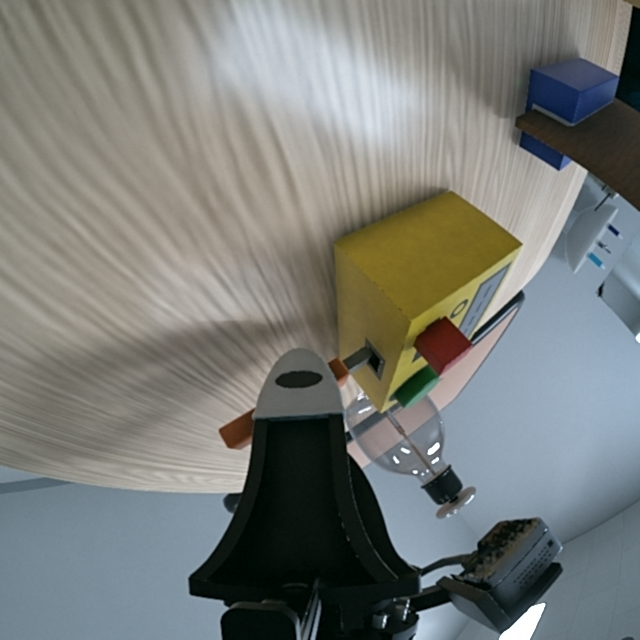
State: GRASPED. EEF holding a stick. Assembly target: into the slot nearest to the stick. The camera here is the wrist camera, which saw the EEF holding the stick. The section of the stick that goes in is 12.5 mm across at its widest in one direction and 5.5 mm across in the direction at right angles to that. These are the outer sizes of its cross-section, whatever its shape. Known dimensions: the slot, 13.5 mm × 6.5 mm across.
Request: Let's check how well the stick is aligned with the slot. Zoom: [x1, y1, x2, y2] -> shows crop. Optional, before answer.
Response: [310, 310, 410, 410]
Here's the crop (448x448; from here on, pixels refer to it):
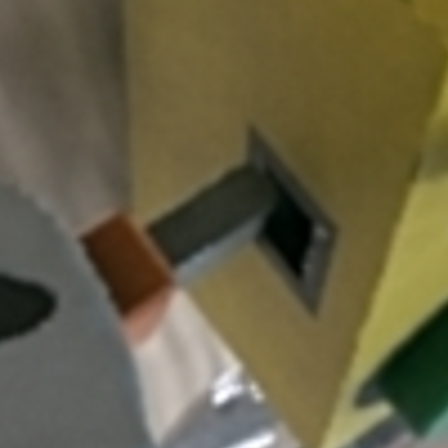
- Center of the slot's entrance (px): (284, 226)
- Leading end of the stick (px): (258, 195)
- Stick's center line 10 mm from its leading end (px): (177, 248)
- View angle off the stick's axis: 71°
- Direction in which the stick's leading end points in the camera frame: [0.83, -0.49, 0.26]
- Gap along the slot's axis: 3.3 mm
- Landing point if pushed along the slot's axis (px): (284, 178)
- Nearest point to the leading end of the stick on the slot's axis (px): (259, 242)

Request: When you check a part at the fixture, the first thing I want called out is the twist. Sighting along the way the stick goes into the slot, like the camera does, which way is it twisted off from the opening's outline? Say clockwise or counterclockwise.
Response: clockwise

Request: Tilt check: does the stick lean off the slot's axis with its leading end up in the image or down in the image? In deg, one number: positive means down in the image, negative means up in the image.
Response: -1

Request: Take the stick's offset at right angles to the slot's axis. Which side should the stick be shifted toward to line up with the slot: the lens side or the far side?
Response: the far side

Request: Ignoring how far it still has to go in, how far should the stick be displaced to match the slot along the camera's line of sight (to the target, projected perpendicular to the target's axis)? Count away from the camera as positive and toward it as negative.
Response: +8.2 mm

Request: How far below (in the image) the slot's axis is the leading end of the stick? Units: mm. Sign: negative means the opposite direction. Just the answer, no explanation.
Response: -4.2

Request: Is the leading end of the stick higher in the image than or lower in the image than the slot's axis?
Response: Higher
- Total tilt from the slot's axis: 2°
